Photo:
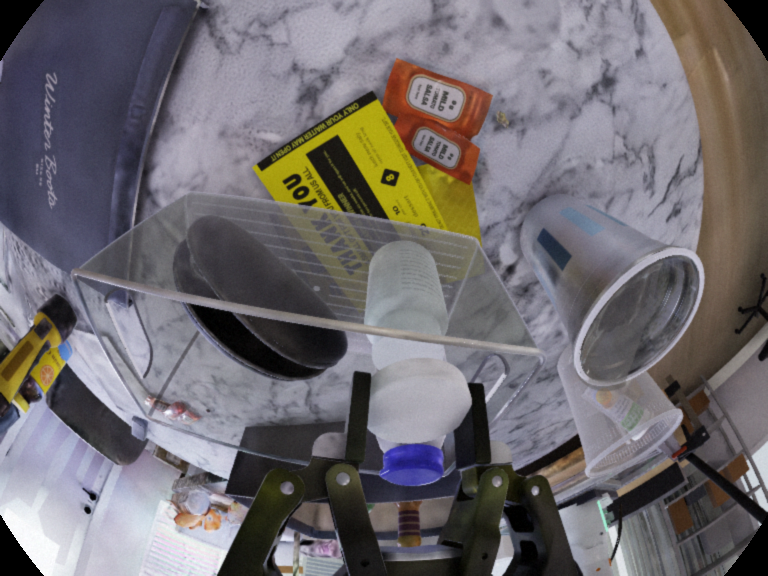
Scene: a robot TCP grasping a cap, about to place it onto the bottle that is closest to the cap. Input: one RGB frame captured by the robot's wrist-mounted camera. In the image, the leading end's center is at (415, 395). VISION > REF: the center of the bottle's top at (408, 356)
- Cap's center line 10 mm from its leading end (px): (417, 413)
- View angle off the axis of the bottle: 47 degrees
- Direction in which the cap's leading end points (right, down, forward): [-0.04, -0.48, 0.88]
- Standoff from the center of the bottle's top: 37.1 mm
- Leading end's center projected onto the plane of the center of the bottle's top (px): (410, 339)
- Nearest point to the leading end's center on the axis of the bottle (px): (411, 412)
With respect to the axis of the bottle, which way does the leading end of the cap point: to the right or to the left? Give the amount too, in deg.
3 degrees left
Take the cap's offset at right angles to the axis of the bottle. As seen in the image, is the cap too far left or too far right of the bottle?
Too far right
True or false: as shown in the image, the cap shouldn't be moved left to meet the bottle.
False
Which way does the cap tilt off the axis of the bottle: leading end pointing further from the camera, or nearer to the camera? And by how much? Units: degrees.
5 degrees further
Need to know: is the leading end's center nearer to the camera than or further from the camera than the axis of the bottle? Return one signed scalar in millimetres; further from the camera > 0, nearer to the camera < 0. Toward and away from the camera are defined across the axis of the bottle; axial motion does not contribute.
-13.6
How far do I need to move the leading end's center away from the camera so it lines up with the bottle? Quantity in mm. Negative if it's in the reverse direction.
+13.6
